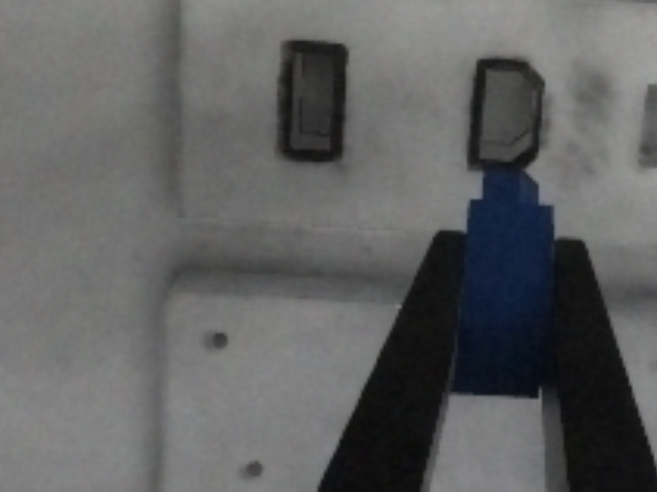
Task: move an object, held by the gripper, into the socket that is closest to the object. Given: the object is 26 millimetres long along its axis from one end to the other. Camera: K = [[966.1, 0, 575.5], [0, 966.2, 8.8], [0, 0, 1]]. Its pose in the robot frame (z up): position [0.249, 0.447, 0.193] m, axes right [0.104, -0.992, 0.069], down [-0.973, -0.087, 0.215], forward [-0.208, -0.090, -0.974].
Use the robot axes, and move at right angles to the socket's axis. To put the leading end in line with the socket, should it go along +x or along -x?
+x
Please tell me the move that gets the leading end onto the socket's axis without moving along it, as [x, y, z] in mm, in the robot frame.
[2.8, 0.1, 0.0]
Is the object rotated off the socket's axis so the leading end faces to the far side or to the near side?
Near side
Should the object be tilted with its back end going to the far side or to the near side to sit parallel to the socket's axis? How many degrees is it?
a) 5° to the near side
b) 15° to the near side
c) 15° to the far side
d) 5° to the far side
b
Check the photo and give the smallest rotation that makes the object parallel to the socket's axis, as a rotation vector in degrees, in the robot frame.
[0, 16, 0]
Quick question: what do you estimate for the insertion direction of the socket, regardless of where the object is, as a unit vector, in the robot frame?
[0.00, 0.00, -1.00]
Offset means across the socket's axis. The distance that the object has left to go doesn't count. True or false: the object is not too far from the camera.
False
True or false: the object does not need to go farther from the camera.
True
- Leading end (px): (507, 211)
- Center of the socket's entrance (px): (508, 117)
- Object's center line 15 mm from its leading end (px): (504, 279)
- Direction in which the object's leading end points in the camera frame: [-0.03, -0.47, 0.88]
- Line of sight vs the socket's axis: 19°
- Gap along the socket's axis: 37.0 mm
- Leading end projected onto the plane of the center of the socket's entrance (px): (507, 130)
